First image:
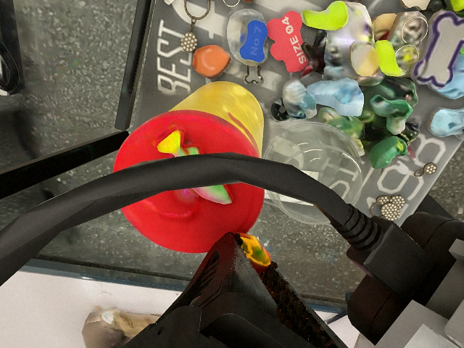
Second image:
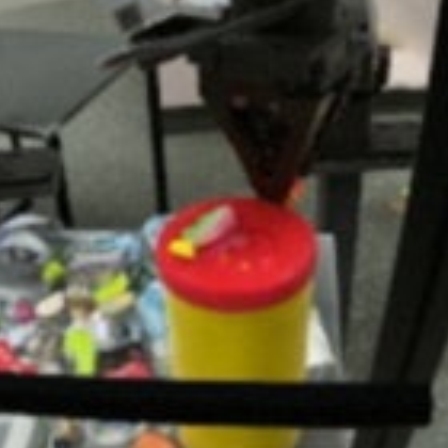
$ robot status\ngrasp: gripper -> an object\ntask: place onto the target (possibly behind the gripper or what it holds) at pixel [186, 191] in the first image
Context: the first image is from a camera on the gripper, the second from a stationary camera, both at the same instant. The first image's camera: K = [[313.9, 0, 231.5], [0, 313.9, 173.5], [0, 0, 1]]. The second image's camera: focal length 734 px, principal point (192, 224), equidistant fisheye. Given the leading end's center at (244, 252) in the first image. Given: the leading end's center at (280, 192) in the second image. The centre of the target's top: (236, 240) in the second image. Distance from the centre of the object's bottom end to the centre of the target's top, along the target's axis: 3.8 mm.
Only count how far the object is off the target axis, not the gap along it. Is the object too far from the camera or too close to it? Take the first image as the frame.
Too far from the camera, by 28.2 mm.
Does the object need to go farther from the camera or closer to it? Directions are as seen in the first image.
Closer to the camera, by 28.2 mm.
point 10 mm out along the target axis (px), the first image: (182, 200)
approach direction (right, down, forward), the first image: [0.09, -0.40, 0.91]
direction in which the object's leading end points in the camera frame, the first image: [0.09, -0.40, 0.91]
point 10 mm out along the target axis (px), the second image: (235, 225)
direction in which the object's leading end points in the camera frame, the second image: [0.05, 0.82, 0.57]
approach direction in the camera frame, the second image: [0.05, 0.82, 0.57]
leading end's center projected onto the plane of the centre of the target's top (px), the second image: (280, 197)
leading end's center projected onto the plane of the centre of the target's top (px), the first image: (244, 248)
